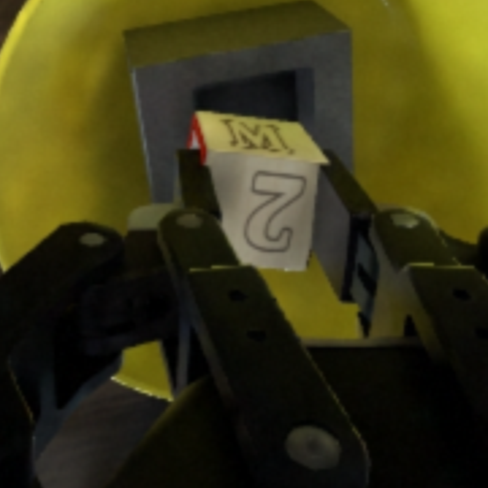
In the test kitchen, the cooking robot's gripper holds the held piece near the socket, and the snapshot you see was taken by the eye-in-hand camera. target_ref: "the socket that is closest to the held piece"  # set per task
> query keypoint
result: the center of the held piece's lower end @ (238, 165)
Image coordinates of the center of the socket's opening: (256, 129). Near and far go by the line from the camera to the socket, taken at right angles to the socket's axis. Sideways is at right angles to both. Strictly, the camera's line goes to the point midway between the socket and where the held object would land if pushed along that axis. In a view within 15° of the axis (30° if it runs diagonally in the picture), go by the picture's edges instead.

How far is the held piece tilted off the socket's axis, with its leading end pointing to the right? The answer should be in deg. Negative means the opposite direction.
0
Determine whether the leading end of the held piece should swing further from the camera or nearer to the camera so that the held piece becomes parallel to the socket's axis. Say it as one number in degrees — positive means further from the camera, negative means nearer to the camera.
-8
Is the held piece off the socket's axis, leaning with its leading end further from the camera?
Yes
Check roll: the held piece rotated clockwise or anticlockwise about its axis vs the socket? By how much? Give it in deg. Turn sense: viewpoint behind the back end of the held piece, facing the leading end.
16° clockwise
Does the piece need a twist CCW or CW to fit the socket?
It needs a 16° twist CCW.
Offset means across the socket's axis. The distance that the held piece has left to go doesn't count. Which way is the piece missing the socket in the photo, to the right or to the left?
It's missing it to the left.
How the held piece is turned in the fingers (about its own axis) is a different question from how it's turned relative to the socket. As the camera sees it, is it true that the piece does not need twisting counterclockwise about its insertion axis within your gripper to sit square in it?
No
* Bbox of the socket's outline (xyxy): [190, 65, 317, 189]
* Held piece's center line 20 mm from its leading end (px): (251, 193)
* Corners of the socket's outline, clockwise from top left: (190, 86), (313, 65), (317, 168), (203, 189)
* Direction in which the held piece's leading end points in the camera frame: [-0.04, -0.28, 0.96]
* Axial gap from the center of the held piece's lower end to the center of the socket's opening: 15 mm
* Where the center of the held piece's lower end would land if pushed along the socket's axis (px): (227, 141)
